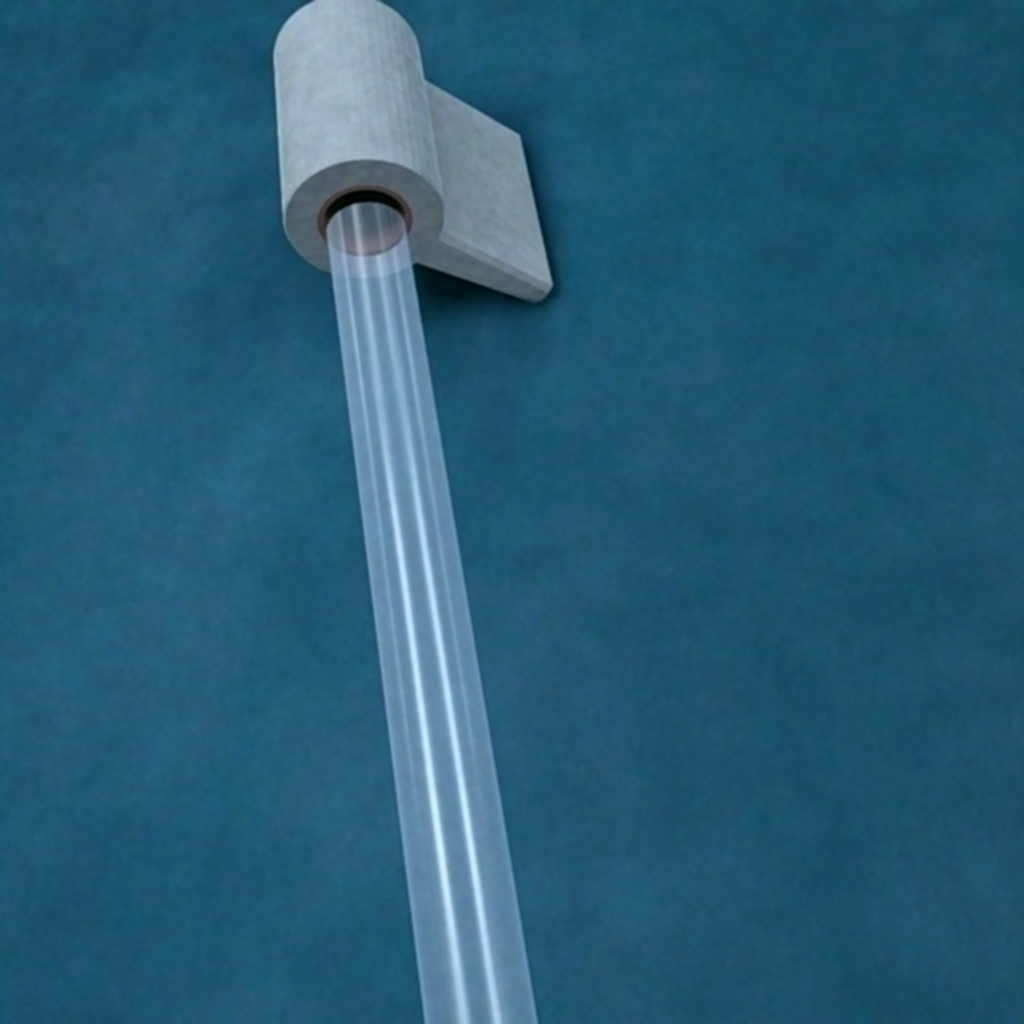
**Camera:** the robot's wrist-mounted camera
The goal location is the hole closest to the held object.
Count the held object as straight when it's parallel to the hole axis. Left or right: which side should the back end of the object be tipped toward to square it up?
Left
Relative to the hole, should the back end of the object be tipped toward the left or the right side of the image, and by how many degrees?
Toward the left side, 2 degrees
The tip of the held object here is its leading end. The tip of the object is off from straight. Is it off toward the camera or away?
toward
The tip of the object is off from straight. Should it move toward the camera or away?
away
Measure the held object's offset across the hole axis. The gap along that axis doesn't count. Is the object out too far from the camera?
Yes
